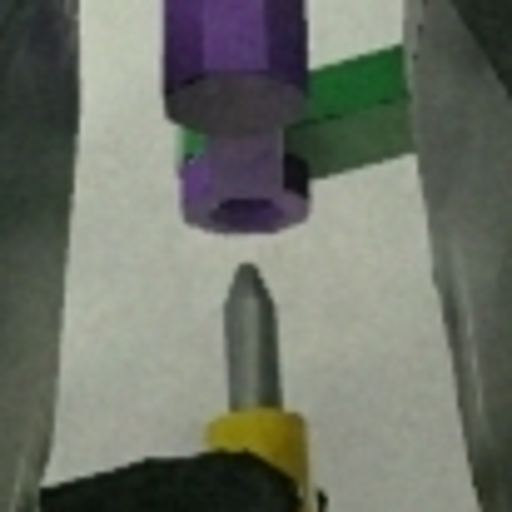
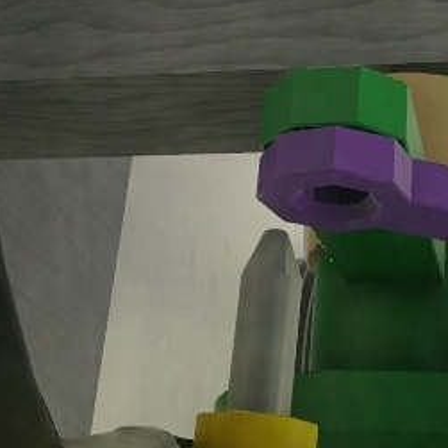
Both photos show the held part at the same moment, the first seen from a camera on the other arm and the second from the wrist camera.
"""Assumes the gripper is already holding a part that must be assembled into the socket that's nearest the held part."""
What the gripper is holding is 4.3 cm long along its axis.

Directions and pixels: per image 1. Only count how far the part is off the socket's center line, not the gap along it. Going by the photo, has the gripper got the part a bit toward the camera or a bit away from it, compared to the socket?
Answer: A bit away from the camera, 7.2 mm.
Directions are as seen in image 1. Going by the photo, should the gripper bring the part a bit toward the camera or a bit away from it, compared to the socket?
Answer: A bit toward the camera, 7.2 mm.
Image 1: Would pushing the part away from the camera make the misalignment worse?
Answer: Yes
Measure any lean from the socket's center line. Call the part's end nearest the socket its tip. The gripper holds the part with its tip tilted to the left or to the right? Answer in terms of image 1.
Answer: The tip is tilted to the left.
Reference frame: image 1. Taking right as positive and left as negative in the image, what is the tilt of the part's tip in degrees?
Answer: -2°
